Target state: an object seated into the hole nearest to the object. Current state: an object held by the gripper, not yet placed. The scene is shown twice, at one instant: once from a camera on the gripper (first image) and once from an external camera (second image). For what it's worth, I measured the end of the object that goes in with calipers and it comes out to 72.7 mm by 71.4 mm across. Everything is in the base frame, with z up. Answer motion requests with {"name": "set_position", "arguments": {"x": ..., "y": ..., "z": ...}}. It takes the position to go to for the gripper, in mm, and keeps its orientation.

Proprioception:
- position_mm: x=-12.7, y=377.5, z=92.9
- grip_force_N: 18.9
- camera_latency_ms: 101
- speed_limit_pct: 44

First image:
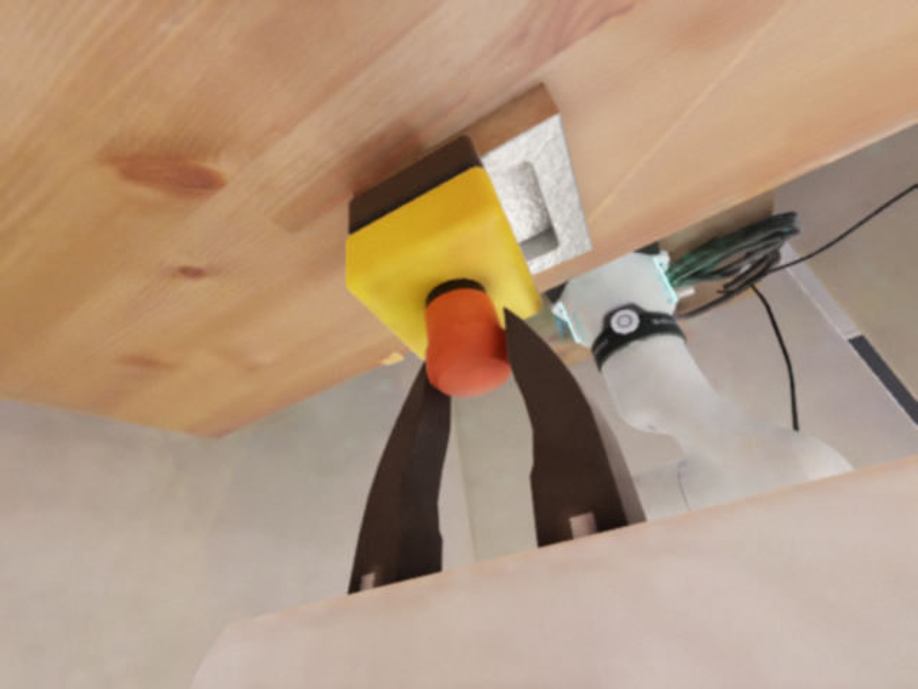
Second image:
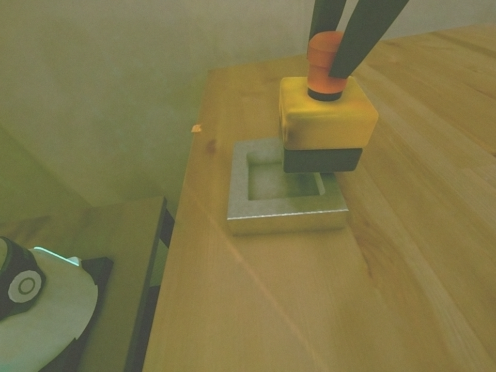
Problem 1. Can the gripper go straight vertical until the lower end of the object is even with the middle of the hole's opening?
{"name": "set_position", "arguments": {"x": -12.7, "y": 377.5, "z": 86.5}}

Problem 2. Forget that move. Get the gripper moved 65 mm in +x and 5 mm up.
{"name": "set_position", "arguments": {"x": 52.3, "y": 377.5, "z": 97.9}}
